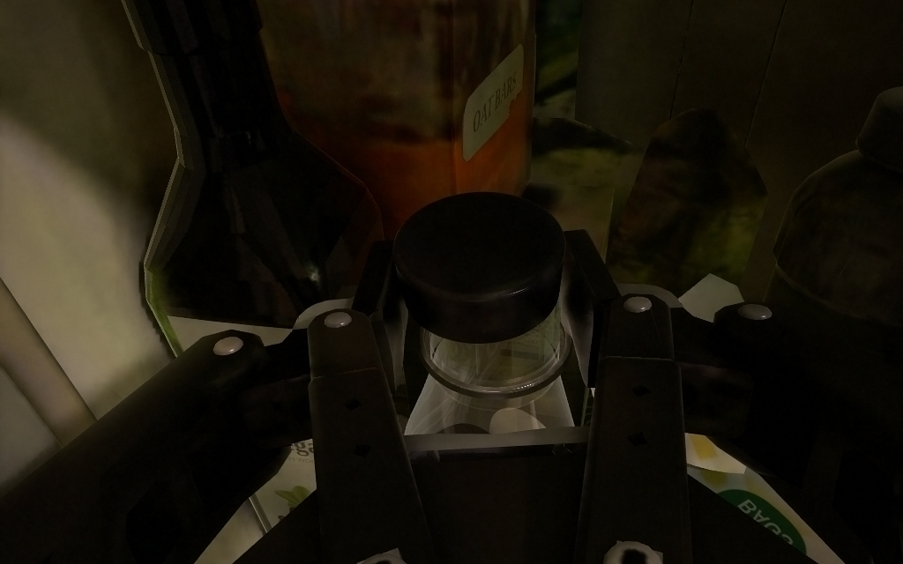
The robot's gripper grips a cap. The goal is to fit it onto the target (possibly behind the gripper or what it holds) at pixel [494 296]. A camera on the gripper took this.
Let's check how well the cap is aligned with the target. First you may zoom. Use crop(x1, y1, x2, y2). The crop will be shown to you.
crop(340, 120, 620, 400)
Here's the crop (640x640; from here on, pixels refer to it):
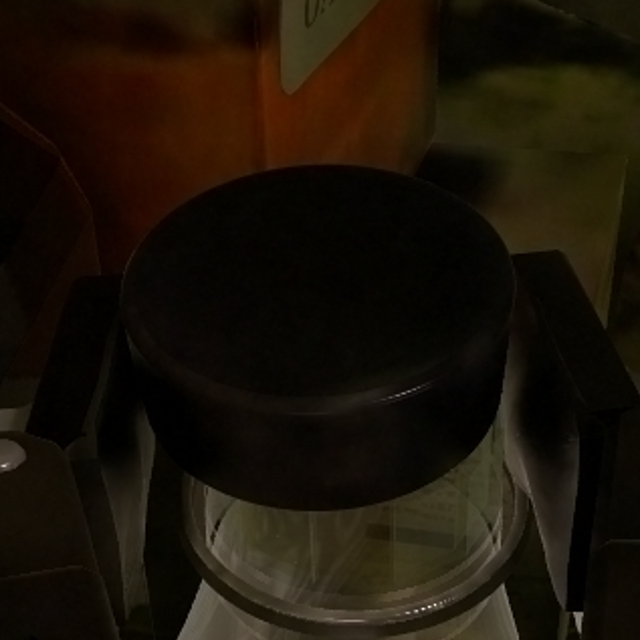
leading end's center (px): (321, 381)
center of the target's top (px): (352, 402)
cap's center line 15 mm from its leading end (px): (313, 272)
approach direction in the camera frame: [0.05, 0.78, 0.63]
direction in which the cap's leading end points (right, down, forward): [0.09, 0.74, 0.67]
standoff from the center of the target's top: 4 mm
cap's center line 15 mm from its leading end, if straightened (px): (319, 267)
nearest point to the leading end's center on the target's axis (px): (352, 377)

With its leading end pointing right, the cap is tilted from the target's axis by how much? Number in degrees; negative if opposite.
2.2

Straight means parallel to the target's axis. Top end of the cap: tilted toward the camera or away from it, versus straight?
Toward
